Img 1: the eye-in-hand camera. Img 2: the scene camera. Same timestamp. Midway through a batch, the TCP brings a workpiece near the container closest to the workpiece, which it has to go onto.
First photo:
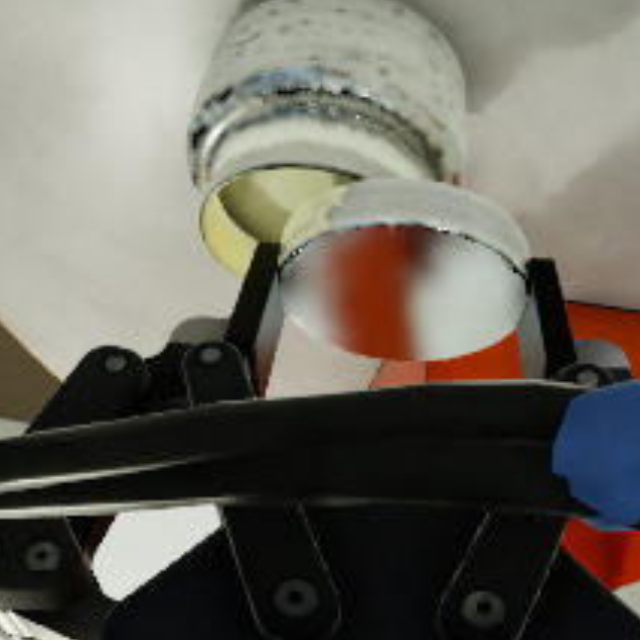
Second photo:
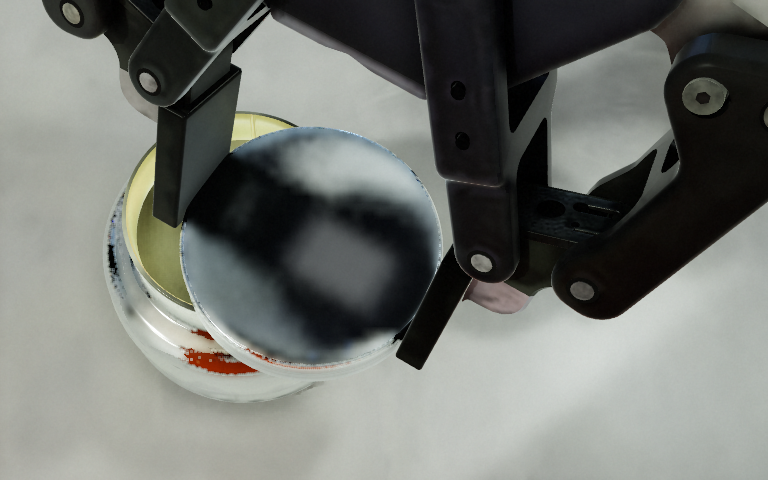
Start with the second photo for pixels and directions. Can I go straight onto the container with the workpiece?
No. Shift the workpiece 18.1 mm to the left and 15.8 mm away from the viewer. Then guide it straight on.
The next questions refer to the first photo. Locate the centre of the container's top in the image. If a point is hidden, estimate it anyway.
(311, 244)
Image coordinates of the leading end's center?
(404, 260)
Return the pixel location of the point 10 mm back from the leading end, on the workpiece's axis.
(402, 293)
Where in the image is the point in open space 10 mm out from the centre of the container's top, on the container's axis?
(306, 277)
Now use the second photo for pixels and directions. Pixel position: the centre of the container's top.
(238, 208)
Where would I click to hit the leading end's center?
(312, 258)
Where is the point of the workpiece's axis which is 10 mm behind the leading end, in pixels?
(313, 243)
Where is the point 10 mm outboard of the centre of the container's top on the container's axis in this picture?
(235, 191)
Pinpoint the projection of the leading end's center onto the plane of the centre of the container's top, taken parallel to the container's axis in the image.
(312, 260)
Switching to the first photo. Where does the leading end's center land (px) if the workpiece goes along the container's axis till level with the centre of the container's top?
(405, 255)
